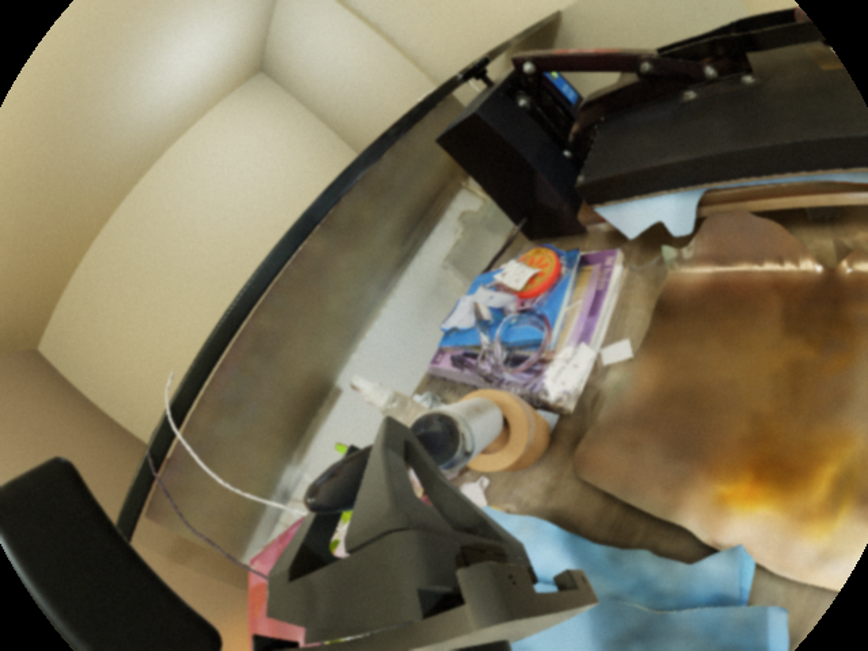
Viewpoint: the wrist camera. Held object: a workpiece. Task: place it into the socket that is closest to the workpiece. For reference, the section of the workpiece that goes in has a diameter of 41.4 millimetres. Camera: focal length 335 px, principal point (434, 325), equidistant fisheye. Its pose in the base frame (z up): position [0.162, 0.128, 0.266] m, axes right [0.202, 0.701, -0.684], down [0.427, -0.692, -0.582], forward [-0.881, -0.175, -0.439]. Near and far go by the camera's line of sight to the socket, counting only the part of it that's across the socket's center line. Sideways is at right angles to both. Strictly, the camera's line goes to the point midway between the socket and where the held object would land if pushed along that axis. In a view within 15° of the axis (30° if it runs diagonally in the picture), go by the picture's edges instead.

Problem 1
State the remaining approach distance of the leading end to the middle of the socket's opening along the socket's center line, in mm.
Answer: Can't tell exactly at this size: roughly 2 to 33 mm. A closer look would help.
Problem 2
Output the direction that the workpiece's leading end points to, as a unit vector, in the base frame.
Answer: [-0.68, 0.00, -0.73]
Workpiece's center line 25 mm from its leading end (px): (472, 425)
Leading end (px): (479, 421)
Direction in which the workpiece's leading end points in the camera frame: [0.36, 0.14, 0.92]
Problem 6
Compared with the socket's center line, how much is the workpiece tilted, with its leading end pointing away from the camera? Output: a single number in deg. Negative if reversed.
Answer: 2
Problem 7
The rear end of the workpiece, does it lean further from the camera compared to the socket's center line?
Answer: No
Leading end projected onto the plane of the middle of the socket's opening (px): (482, 420)
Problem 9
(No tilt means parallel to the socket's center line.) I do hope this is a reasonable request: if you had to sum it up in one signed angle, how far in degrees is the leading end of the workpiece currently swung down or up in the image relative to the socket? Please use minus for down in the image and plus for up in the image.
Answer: +5°
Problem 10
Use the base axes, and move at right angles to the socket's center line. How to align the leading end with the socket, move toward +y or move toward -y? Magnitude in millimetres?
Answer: -y, 3 mm
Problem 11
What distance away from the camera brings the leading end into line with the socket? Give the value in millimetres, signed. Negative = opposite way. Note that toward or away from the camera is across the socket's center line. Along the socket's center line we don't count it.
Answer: -1
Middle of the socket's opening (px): (486, 431)
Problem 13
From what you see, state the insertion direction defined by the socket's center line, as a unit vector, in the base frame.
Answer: [-0.61, 0.00, -0.79]
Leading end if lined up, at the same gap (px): (484, 431)
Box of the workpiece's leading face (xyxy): [456, 397, 503, 444]
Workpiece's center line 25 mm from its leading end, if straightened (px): (470, 423)
